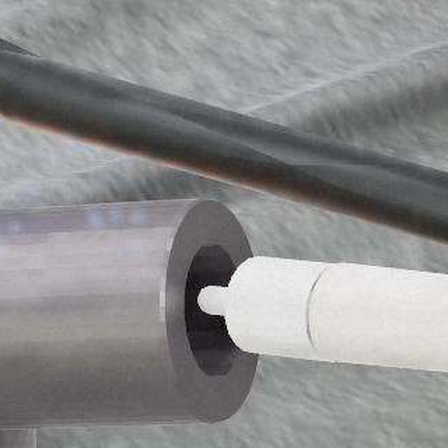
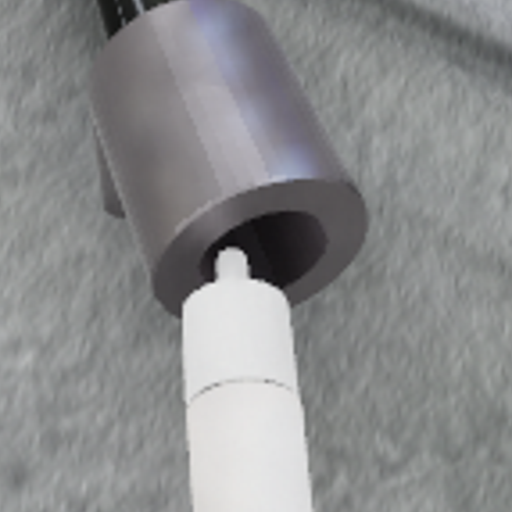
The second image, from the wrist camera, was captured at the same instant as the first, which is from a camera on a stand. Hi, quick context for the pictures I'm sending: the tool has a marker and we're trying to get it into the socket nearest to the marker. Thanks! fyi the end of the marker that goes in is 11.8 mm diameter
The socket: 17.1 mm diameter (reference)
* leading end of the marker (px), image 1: [201, 298]
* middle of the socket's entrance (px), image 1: [214, 310]
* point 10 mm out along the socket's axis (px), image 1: [286, 307]
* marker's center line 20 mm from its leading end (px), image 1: [327, 312]
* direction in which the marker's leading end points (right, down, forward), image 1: [-0.75, -0.04, 0.66]
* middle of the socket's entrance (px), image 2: [263, 257]
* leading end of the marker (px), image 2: [231, 251]
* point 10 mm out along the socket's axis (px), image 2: [292, 322]
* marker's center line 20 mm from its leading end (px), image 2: [242, 397]
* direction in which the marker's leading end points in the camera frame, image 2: [-0.10, -0.76, 0.65]
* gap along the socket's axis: 1.7 mm
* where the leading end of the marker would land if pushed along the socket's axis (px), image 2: [226, 240]
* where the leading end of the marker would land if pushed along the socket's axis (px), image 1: [189, 299]
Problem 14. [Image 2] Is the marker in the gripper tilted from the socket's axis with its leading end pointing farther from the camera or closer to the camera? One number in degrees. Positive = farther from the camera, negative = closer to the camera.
7
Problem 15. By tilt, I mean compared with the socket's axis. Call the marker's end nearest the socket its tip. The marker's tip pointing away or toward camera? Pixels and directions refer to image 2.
away
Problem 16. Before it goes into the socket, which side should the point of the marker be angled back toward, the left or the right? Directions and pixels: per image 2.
It should be angled back toward the left.
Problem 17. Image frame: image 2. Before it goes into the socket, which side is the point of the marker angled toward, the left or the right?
It's angled toward the right.
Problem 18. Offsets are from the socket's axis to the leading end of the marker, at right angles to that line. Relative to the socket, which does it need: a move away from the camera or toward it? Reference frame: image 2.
away
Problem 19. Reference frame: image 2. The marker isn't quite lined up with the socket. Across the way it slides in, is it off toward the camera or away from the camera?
toward
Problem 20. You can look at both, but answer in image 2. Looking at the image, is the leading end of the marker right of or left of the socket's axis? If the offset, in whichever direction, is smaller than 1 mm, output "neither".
left
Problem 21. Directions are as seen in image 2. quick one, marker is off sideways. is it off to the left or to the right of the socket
to the left
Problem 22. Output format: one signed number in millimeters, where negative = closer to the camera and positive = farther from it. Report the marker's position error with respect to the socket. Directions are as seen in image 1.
-7.1
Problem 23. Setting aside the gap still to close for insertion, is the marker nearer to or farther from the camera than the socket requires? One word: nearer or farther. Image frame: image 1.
nearer
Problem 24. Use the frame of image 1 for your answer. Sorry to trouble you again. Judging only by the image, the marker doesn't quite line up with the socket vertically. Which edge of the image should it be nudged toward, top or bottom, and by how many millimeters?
Bottom, 1.5 mm
